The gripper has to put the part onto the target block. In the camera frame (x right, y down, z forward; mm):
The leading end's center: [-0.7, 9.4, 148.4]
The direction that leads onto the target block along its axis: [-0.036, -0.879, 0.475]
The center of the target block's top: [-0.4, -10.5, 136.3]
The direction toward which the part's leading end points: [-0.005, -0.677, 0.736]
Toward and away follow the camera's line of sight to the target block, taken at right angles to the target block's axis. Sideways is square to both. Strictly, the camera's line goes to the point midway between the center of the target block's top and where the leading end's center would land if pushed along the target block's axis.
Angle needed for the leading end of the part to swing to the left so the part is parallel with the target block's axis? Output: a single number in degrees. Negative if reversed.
1

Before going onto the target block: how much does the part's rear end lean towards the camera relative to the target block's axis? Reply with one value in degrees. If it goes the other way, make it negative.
19

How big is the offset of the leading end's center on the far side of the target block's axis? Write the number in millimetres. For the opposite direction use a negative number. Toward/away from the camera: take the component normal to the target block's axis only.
20.1

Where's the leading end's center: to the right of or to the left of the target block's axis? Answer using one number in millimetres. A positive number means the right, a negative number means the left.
-1.1
